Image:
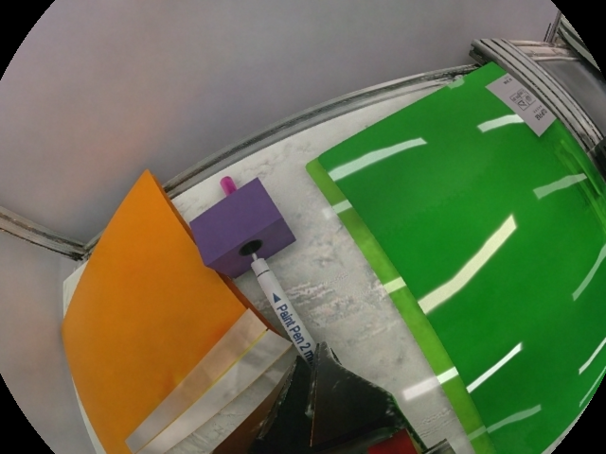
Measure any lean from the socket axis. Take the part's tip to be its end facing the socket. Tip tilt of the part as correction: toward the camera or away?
As correction, the tip should be tilted 4.5° away from the camera.
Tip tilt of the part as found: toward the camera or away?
As found, the tip is tilted 4.5° toward the camera.
